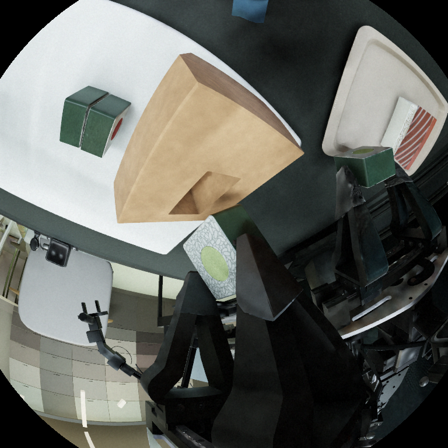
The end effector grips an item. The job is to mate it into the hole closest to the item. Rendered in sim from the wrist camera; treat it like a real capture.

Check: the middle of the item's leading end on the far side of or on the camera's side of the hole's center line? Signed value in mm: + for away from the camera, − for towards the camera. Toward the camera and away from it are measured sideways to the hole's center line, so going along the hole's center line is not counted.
0
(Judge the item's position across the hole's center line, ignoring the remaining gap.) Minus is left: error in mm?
-2 mm
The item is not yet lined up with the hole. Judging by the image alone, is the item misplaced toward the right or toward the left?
Toward the left
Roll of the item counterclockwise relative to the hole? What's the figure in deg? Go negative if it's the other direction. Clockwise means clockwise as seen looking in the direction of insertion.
9
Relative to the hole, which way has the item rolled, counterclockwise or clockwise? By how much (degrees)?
9° counterclockwise
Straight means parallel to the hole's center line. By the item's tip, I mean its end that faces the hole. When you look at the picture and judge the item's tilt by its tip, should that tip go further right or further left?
The tip should go further right.
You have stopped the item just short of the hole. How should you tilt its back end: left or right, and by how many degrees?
Left, 13°
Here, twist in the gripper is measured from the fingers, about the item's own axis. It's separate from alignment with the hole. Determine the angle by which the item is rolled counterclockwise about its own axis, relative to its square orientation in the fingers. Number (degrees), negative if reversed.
10
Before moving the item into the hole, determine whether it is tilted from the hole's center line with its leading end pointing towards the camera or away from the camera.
Towards
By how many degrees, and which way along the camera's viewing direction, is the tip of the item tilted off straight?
7° toward the camera
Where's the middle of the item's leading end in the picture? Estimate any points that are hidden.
(208, 225)
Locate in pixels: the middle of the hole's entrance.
(202, 196)
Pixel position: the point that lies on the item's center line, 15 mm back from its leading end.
(224, 249)
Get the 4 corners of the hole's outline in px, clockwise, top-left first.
(207, 170), (242, 178), (200, 214), (167, 214)
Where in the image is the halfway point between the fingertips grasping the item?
(222, 257)
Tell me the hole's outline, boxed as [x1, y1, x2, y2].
[167, 170, 242, 214]
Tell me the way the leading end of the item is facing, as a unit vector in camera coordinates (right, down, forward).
[-0.54, -0.83, 0.15]
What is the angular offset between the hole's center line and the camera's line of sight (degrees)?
63
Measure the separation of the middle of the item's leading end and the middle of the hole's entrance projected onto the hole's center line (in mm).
17
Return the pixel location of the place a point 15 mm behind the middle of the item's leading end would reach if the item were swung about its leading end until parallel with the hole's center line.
(218, 252)
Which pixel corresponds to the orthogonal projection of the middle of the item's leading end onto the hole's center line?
(212, 224)
